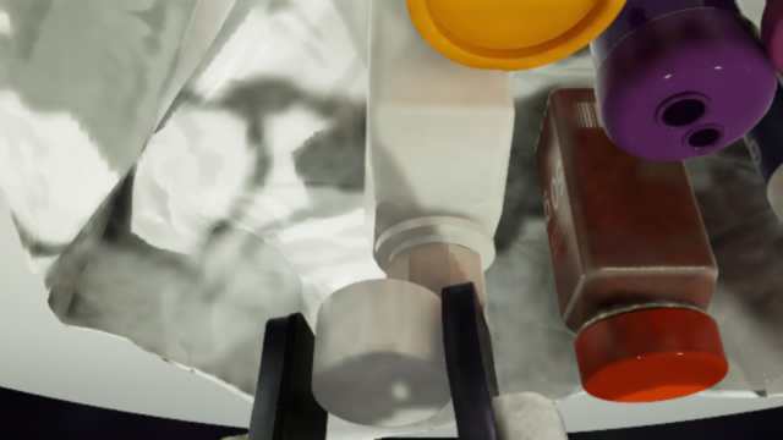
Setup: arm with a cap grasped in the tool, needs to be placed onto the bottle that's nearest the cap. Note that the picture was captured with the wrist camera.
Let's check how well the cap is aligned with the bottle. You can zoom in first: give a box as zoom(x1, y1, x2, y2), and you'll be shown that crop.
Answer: zoom(210, 20, 630, 440)
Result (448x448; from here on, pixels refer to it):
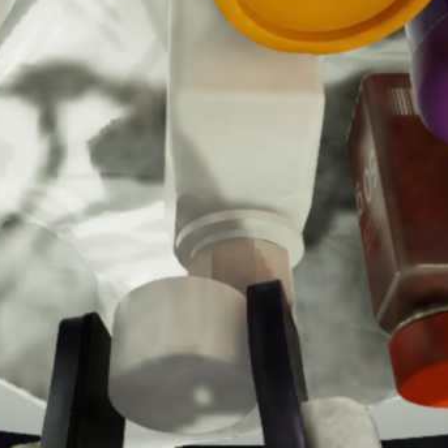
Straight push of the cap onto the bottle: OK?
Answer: Not yet. Swing the cap's tail end 12° away from the camera, pivoting on its leading end. Shift the cap 12.6 mm right and 8.0 mm away from the camera. Then push it straight on.
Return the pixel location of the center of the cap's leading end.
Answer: [184, 322]
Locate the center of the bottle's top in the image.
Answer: [242, 320]
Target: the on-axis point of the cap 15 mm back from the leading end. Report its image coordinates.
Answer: [184, 384]
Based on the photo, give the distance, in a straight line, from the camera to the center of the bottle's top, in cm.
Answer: 16.1 cm
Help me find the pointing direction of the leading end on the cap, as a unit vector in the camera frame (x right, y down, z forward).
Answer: [0.00, -0.69, 0.72]
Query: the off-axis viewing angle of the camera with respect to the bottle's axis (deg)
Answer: 65°
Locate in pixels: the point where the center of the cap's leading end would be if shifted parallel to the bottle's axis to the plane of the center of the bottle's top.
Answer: [184, 306]
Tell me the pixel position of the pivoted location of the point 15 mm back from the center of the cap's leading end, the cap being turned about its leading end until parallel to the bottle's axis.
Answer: [184, 391]
